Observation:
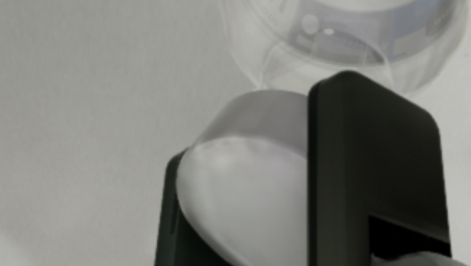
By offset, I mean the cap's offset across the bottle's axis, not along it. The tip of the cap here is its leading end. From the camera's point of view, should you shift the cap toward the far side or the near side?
The far side
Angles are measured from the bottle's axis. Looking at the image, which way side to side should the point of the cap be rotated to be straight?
Left
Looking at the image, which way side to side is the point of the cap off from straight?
Right
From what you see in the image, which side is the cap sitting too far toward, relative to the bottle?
The left
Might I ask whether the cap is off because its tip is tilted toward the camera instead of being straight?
Yes
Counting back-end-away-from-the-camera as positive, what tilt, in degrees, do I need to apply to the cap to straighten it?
-4 degrees
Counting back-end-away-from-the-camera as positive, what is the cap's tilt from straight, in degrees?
4 degrees
